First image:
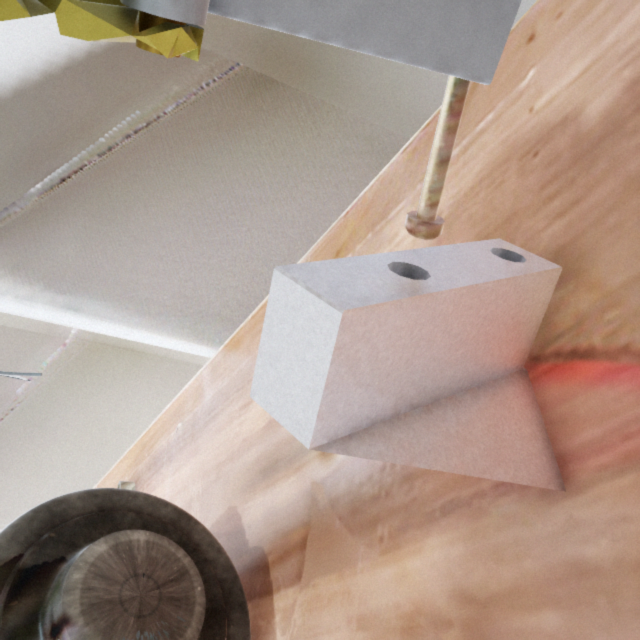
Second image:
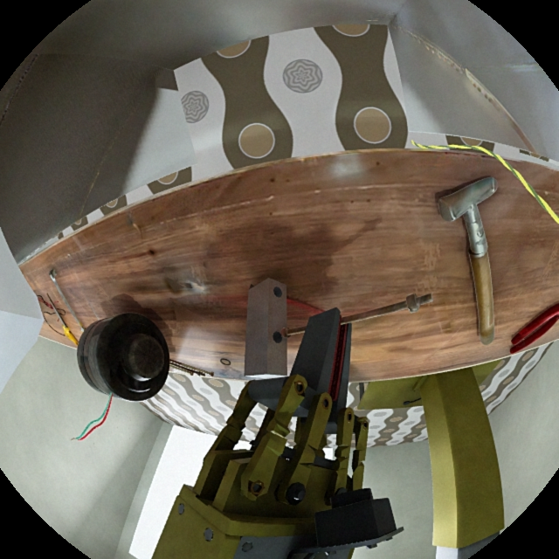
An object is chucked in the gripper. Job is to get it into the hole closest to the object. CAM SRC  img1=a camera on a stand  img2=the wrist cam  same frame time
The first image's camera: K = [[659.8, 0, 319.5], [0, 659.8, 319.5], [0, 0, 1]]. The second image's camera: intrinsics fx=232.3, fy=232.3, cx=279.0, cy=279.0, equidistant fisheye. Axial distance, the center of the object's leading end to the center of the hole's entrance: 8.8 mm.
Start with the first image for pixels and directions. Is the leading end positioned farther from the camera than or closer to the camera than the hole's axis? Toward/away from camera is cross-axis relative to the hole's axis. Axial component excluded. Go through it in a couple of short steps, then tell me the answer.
The first image: leading end at (421, 233), hole at (409, 270)
The second image: leading end at (283, 333), hole at (277, 337)
Let g be the gap along the axis, d the offset away from the first image's camera, and s the offset to the right in the first image
s ≈ 0.5 mm
In the first image it looks 8.9 mm out along the axis: 0.94 g + 0.33 d = 8.9
In the second image it looks -1.9 mm across the axis (down is positive): -0.97 d - 0.24 s = -1.9
Solving: g = 8.8 mm, d = 1.8 mm
Final answer: Farther

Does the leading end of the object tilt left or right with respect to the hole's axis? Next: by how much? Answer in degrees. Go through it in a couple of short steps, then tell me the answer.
Leading end at (421, 233)
30 mm back along its center line: (454, 100)
If it were straight, that would be at (460, 100)
The difference has a component of 5.9 px left
At about 4.79 px/mm, that's 5.9 / 4.79 = 1.2 mm
Its tail end leans asin(1.2 / 30) = 2° that way, so its leading end points right
Final answer: Right, 2 degrees

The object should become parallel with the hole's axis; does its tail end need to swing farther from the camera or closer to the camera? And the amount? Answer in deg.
Farther, 4 degrees

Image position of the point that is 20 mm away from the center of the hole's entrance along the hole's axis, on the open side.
(432, 188)

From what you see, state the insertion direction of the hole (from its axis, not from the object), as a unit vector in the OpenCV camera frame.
[-0.20, 0.88, 0.43]

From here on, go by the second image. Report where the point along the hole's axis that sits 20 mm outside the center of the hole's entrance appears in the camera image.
(294, 332)

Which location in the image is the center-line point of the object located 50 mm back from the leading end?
(333, 322)

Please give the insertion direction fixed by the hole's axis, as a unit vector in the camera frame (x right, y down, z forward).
[-0.65, 0.36, 0.66]

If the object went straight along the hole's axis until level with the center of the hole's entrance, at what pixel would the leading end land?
(276, 335)

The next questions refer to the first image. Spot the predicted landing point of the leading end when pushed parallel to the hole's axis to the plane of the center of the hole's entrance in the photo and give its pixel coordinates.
(411, 268)
